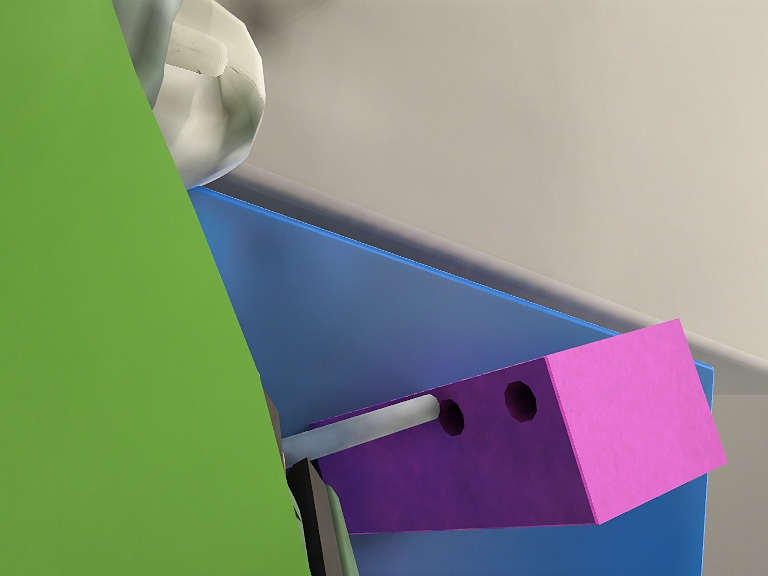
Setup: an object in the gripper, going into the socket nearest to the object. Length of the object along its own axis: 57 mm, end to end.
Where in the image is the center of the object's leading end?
(433, 405)

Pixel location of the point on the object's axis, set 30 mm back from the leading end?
(319, 441)

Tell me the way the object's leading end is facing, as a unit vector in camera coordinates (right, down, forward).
[0.82, -0.16, 0.56]

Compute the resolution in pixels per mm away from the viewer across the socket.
2.7

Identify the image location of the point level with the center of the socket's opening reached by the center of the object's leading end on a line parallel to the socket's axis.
(437, 404)

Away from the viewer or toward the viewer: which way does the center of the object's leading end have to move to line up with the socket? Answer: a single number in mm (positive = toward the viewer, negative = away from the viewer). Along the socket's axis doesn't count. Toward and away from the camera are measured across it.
3.2

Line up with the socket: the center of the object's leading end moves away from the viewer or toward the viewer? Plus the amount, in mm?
Toward, 3.2 mm

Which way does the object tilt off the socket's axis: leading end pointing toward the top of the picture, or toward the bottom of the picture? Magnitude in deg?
Up, 0.5 deg
